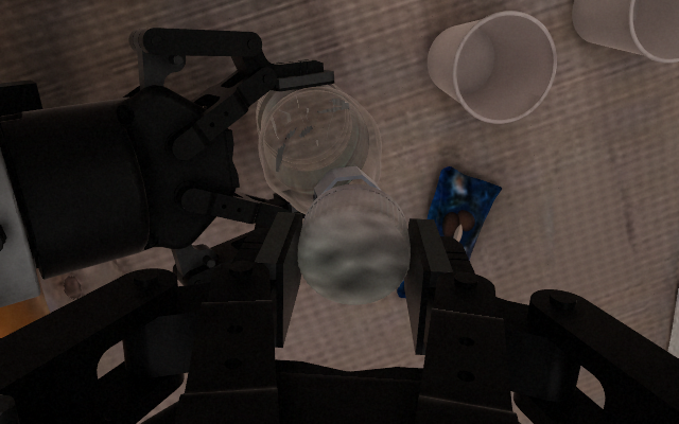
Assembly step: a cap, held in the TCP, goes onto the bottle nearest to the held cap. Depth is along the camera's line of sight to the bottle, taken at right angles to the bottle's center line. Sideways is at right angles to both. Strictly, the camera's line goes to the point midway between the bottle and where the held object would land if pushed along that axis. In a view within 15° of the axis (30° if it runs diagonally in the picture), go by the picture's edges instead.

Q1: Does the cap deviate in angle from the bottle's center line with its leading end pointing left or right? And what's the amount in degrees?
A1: Right, 13.1°
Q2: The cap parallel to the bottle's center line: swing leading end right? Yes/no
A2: No
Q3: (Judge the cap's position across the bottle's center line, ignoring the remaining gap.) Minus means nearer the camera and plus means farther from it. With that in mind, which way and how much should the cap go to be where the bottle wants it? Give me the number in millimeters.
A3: +8.3 mm
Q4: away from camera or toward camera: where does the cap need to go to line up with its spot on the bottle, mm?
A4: away from camera, 8.3 mm
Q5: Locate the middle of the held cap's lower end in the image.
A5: (354, 231)
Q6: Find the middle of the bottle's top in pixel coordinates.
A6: (351, 207)
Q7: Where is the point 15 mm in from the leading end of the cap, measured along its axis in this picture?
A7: (353, 256)
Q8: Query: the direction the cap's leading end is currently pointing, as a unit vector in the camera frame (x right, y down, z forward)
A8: [0.05, -0.43, 0.90]
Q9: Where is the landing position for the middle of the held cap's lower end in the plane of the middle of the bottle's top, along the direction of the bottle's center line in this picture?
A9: (335, 191)
